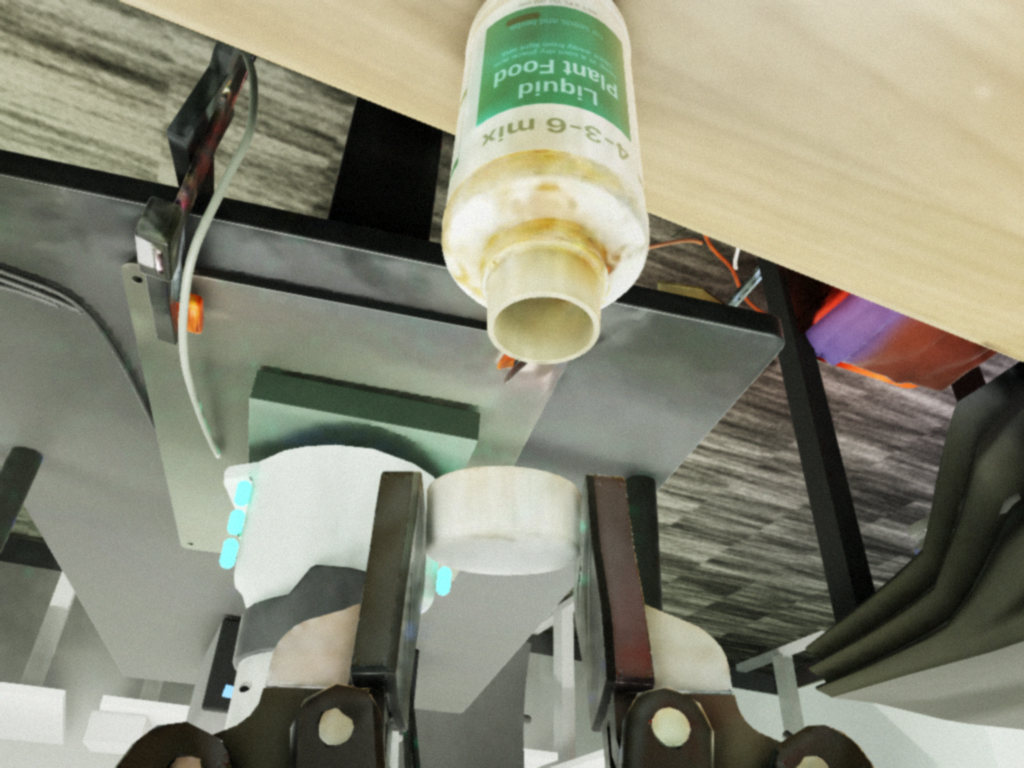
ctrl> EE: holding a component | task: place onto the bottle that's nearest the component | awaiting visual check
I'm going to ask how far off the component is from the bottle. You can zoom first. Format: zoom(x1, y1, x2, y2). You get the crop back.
zoom(280, 190, 660, 570)
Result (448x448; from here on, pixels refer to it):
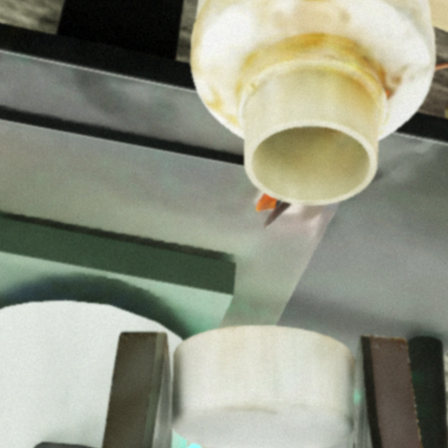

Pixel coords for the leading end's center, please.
(264, 357)

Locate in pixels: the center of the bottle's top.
(310, 166)

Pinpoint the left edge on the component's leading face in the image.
(173, 356)

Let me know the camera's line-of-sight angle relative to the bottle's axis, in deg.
51°

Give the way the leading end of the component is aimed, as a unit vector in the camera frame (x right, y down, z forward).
[0.02, -0.88, 0.47]

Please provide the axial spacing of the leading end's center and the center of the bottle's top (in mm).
29.5 mm

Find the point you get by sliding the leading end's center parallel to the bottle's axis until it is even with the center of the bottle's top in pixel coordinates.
(270, 201)

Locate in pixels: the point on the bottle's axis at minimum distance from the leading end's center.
(309, 327)

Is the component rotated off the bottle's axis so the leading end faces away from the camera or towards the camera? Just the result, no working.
towards

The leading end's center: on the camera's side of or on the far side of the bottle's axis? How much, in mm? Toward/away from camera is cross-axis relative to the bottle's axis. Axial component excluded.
far side, 9.3 mm

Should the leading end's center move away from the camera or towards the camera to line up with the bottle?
towards
